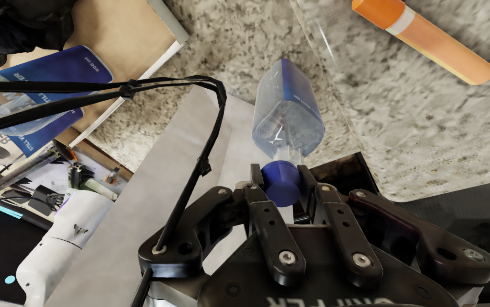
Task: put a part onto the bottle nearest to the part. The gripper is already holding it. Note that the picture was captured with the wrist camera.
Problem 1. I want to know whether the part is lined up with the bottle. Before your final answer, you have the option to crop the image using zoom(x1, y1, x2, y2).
zoom(250, 120, 350, 220)
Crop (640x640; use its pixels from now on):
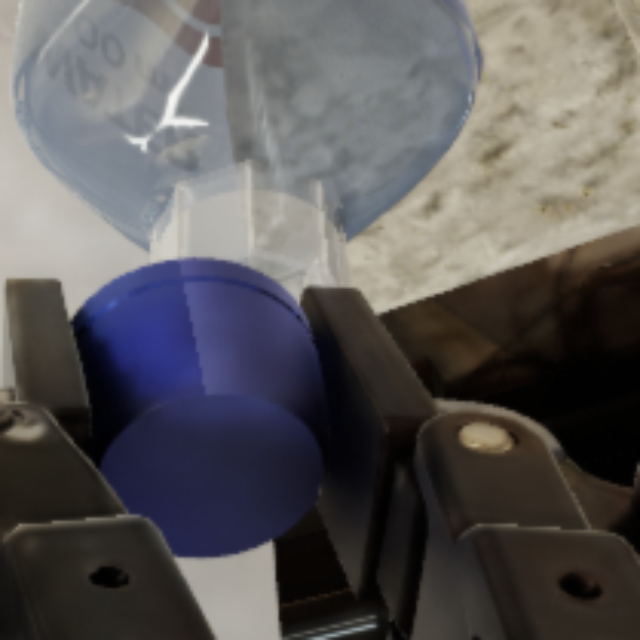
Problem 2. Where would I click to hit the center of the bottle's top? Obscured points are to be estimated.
(251, 321)
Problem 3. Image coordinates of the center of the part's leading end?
(183, 357)
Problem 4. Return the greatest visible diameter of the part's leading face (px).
256
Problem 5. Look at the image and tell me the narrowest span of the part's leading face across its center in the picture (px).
195
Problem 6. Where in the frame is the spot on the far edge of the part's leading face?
(189, 450)
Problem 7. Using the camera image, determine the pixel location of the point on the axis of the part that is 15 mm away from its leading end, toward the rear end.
(200, 439)
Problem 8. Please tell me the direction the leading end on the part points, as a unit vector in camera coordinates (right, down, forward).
[0.00, -0.55, 0.84]
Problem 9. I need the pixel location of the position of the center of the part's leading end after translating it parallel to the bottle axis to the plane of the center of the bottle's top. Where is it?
(183, 303)
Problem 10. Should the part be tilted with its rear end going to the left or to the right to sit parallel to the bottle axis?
left
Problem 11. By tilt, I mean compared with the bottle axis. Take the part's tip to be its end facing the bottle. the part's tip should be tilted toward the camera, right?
yes
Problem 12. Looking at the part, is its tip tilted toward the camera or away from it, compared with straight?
away
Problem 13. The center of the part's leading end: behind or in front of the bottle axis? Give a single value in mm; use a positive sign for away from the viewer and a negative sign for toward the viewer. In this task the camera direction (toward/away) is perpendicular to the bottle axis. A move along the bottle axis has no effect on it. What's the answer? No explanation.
-3.4
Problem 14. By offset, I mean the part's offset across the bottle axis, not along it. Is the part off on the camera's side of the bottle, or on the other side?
the camera's side
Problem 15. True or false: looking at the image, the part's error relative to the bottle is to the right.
False
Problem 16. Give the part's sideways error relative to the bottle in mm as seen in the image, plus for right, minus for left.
-8.6 mm
